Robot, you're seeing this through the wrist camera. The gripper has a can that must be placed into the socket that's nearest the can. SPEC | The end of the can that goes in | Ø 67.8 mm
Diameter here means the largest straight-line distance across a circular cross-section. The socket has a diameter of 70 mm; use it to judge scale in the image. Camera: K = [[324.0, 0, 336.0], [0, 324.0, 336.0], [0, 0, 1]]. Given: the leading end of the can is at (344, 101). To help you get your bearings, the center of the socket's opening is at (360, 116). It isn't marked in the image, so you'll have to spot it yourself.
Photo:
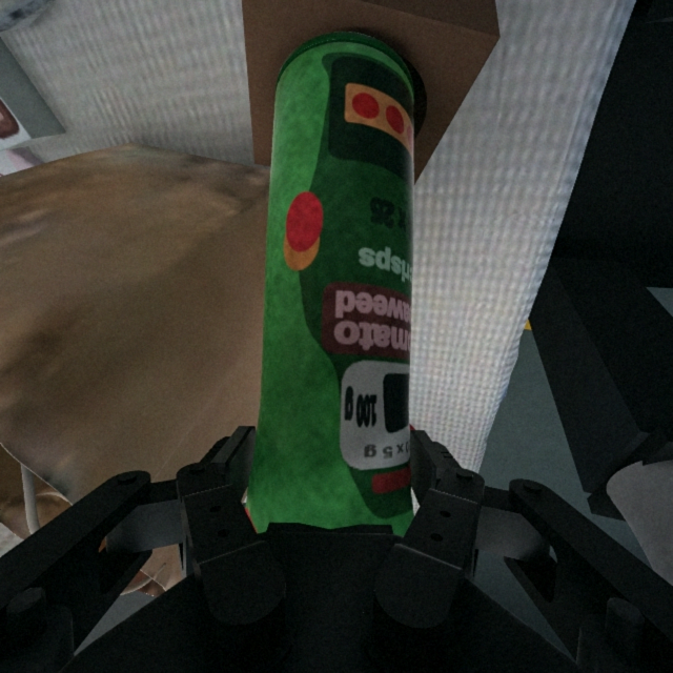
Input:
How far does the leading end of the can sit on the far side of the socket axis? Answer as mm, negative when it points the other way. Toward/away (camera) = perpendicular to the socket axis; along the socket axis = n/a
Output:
-12.6
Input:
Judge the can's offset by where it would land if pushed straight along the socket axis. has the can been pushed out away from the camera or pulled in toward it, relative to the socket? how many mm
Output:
pulled in toward the camera, 12.6 mm
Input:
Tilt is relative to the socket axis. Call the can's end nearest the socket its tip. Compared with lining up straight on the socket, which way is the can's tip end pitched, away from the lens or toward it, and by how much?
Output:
Toward the lens, 8°
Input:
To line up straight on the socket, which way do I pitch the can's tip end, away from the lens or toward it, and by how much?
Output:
Away from the lens, 8°
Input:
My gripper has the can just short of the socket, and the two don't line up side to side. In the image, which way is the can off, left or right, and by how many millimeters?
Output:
Left, 8.3 mm
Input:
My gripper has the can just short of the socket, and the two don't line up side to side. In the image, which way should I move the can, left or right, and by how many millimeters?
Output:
Right, 8.3 mm
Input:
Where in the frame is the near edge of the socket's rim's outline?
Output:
(364, 41)
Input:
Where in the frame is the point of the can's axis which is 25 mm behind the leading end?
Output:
(342, 147)
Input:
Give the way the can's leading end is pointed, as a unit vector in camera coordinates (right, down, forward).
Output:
[0.04, -0.99, 0.14]
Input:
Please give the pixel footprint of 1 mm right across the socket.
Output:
1.9
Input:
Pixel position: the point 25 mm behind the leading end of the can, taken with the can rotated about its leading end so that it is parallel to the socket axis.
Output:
(342, 141)
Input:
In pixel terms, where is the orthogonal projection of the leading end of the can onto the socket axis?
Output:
(359, 124)
